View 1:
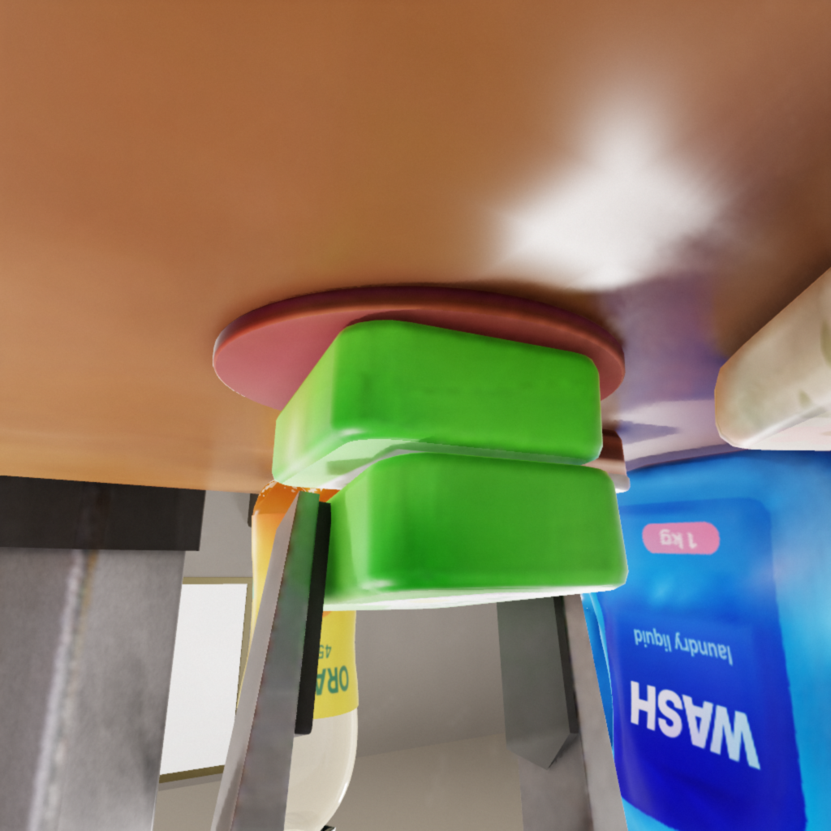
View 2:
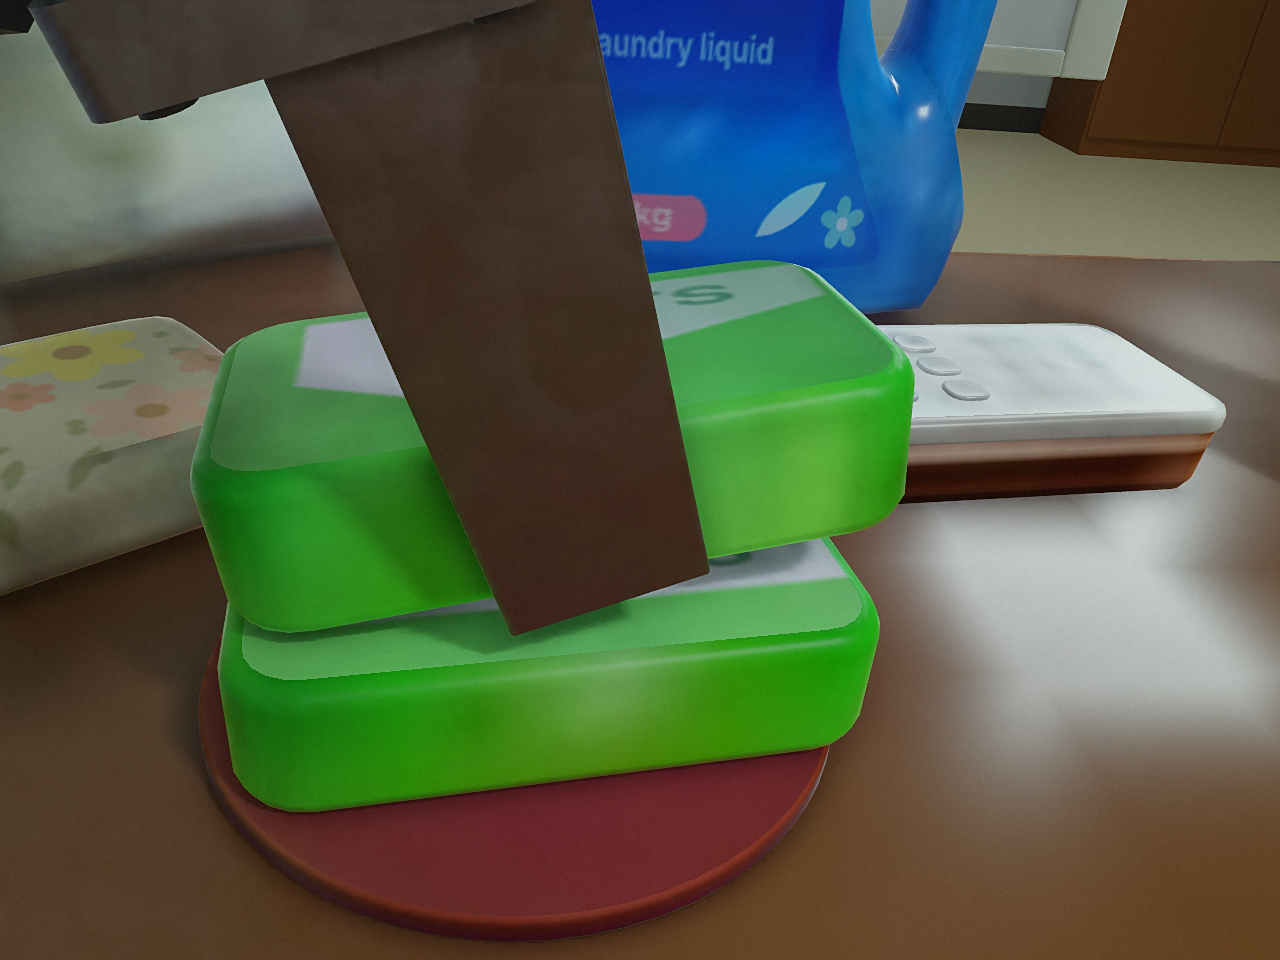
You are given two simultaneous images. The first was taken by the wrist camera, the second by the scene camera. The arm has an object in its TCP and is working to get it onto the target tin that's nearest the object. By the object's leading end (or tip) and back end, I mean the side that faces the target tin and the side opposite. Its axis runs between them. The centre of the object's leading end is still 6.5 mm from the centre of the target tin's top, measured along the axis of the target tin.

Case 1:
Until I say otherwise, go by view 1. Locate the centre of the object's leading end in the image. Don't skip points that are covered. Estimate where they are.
(421, 506)
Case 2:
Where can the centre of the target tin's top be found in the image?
(406, 475)
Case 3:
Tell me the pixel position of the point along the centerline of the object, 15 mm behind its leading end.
(423, 571)
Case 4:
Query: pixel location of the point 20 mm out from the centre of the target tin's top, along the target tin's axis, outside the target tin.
(403, 565)
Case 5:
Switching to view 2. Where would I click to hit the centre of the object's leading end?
(564, 487)
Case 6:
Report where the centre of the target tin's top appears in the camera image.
(551, 545)
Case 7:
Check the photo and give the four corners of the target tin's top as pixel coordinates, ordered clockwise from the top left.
(248, 469), (770, 445), (905, 634), (210, 702)
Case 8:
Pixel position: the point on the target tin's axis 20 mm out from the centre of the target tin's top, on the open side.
(557, 418)
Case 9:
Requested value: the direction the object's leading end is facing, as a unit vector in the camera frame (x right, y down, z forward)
[0.05, 0.85, 0.52]
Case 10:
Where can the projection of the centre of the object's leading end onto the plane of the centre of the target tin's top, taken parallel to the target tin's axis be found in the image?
(562, 526)
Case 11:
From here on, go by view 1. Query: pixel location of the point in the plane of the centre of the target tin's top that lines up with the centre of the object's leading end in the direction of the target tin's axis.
(421, 478)
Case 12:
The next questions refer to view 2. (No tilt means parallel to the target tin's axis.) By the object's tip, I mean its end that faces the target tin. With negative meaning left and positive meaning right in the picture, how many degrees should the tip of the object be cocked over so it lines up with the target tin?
-8°
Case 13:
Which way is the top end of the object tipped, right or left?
It's tipped left.
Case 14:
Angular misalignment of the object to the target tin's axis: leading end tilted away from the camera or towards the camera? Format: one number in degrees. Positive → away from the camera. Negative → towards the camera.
+1
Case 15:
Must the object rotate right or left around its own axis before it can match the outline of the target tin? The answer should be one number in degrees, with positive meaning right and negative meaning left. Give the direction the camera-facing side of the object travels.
+1
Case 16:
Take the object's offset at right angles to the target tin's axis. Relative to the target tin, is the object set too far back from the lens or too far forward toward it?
Too far back from the lens, 5.2 mm.
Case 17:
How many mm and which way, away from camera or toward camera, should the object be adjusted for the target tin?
5.2 mm toward the camera.
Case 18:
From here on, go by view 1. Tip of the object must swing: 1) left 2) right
2
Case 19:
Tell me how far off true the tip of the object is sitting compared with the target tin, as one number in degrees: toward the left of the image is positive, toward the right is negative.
3°
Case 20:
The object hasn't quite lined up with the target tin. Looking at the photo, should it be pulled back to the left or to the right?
It should be pulled back to the left.
